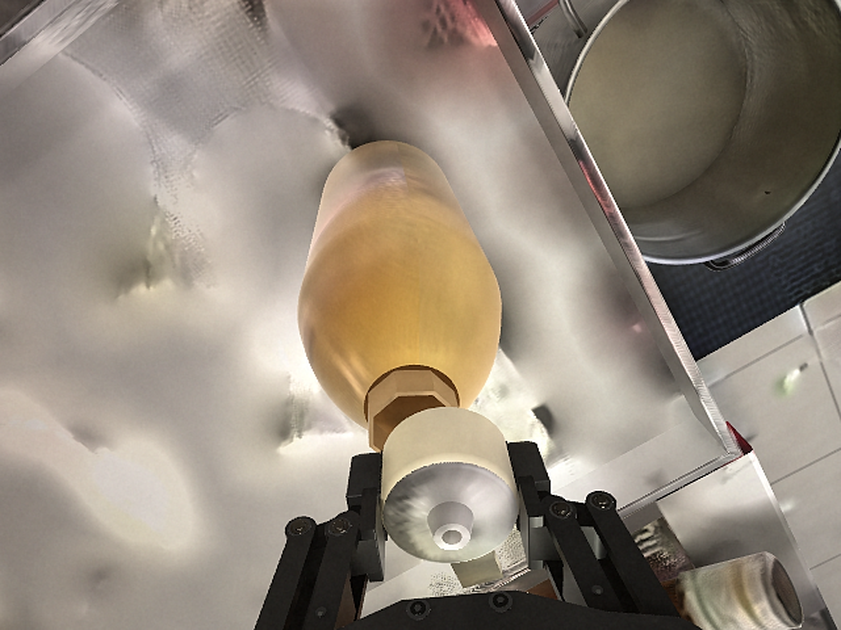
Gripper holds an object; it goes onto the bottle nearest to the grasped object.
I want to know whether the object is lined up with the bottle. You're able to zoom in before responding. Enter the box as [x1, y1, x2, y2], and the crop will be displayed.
[330, 290, 640, 600]
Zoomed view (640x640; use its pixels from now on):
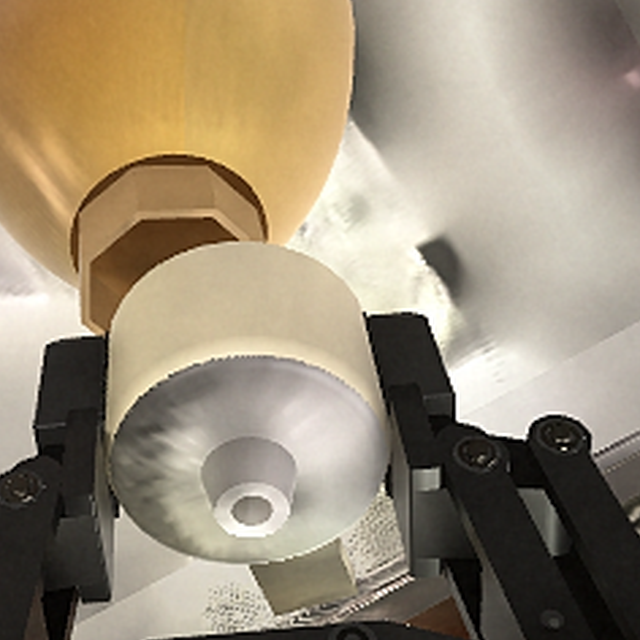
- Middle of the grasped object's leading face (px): (238, 344)
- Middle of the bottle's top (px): (174, 289)
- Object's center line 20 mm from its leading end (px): (246, 444)
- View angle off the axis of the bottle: 37°
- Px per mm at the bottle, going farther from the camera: 5.2
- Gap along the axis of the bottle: 18.8 mm
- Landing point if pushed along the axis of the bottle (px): (221, 266)
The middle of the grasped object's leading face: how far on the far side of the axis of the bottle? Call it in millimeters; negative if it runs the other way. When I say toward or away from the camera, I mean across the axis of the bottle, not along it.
-2.6
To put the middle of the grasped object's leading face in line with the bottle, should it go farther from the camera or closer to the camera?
Farther
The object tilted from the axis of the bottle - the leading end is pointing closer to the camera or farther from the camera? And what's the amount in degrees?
1° farther
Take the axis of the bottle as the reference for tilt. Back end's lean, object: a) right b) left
b
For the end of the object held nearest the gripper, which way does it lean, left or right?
left
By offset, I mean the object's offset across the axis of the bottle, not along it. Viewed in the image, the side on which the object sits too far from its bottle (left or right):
Right
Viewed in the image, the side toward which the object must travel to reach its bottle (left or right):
Left
